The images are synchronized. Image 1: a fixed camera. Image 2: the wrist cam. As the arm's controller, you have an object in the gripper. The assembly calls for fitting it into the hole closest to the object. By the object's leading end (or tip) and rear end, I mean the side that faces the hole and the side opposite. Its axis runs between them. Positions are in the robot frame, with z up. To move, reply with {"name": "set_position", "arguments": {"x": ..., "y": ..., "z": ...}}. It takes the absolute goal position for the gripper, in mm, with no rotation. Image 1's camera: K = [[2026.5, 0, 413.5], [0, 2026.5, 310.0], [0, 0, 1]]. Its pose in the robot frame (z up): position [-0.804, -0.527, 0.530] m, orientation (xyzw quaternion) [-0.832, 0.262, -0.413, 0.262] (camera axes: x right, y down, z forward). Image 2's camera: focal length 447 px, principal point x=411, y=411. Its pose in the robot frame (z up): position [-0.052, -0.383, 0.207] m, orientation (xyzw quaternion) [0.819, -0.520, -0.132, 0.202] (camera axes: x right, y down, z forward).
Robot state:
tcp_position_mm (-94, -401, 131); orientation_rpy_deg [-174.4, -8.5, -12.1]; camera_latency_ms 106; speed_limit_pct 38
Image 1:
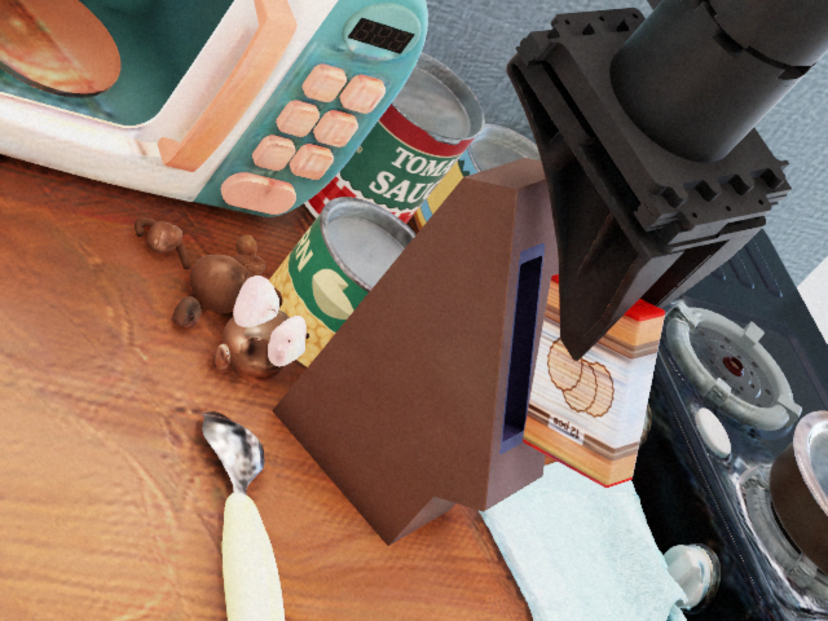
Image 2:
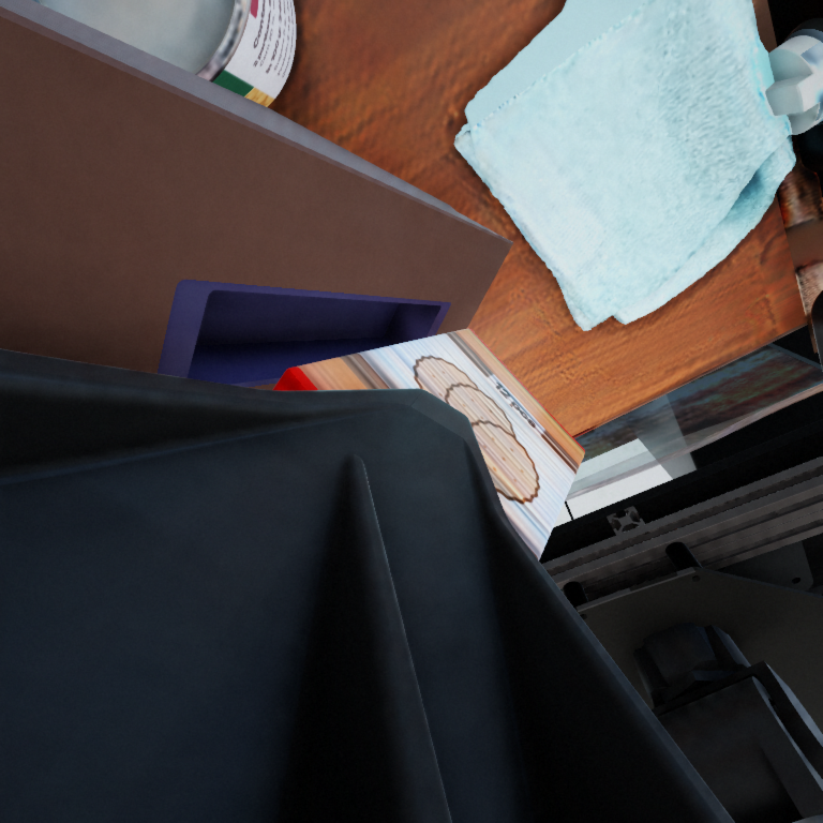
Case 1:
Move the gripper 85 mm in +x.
{"name": "set_position", "arguments": {"x": -9, "y": -401, "z": 131}}
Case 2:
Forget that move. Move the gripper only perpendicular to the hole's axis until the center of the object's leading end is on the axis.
{"name": "set_position", "arguments": {"x": -94, "y": -401, "z": 131}}
